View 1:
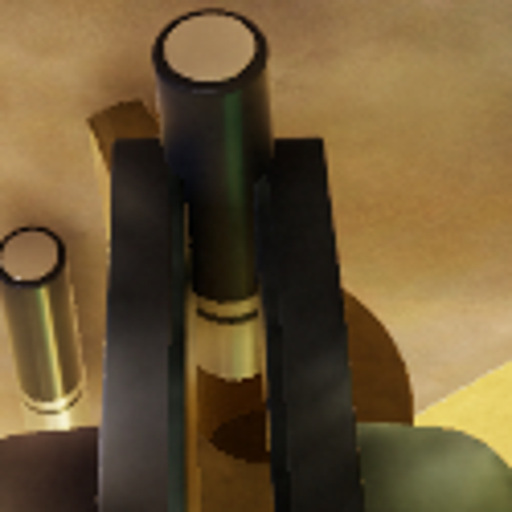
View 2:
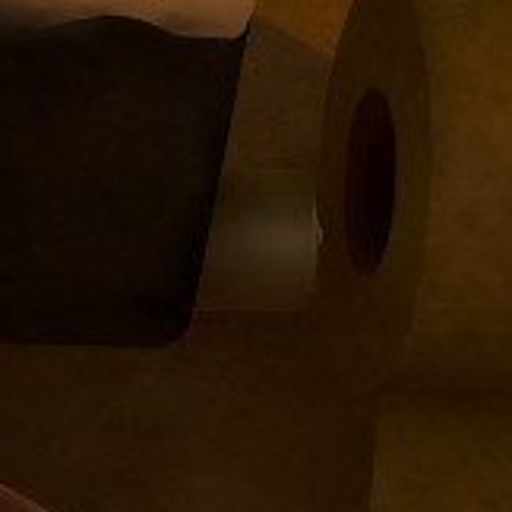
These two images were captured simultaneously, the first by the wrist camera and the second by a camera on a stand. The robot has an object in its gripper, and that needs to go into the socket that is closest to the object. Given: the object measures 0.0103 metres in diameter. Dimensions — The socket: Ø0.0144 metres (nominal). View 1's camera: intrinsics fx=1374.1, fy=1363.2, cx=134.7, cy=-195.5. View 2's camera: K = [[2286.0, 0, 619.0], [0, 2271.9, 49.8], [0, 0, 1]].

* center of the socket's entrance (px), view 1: (258, 394)
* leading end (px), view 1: (234, 340)
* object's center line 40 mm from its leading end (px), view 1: (212, 81)
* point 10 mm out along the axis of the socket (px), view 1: (254, 341)
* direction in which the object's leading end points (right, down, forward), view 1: [0.09, 0.81, 0.59]
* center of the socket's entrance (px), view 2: (368, 182)
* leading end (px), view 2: (316, 239)
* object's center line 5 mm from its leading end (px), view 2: (248, 239)
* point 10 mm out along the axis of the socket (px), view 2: (235, 176)
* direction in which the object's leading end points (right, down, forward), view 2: [0.93, 0.04, 0.35]
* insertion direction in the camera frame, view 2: [0.93, 0.06, 0.37]
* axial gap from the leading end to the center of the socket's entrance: 3.8 mm
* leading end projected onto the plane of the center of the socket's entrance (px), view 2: (366, 241)
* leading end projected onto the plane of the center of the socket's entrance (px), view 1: (236, 360)
